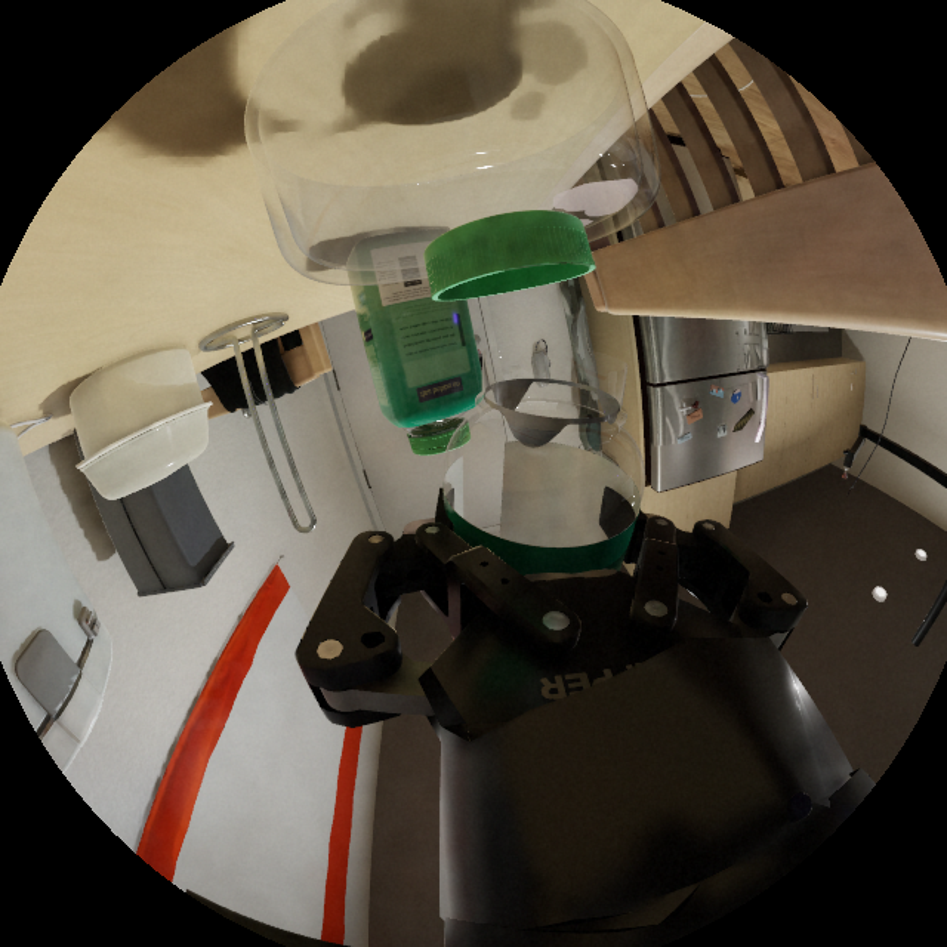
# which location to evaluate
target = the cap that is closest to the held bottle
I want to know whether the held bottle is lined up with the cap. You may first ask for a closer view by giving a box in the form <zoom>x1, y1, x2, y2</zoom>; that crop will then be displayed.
<zoom>440, 120, 940, 620</zoom>
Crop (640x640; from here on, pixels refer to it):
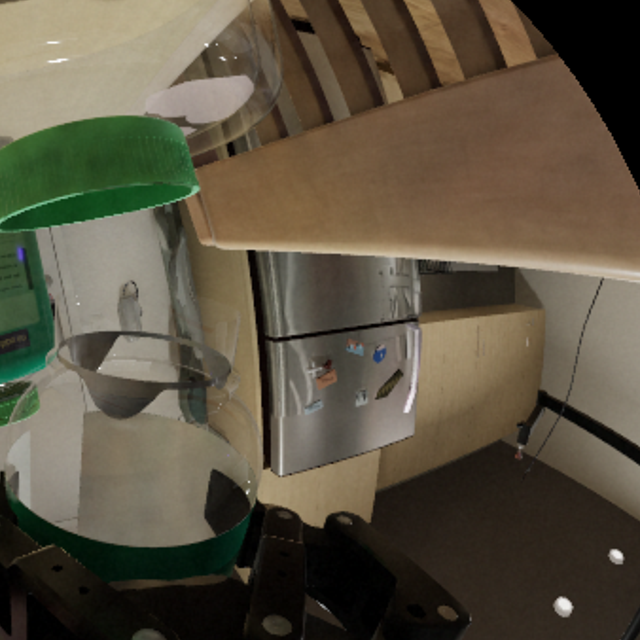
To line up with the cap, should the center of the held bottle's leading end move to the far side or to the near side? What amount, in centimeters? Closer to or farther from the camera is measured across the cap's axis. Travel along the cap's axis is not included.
Hard to tell from this view: somewhere between 0.50 cm to the far side and 2.10 cm to the far side. I'd look again from closer, or from another side.
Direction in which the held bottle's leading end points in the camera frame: [0.00, -0.87, -0.49]
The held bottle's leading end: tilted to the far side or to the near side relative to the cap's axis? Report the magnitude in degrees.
Near side, 5°
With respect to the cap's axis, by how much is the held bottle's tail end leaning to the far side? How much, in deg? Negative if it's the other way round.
+5
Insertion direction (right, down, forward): [-0.21, -0.91, -0.37]
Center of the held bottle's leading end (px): (148, 300)
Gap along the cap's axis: 2.88 cm
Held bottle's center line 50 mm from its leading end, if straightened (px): (170, 467)
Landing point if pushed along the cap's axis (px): (128, 197)
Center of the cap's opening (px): (94, 206)
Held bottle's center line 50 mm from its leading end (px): (133, 461)
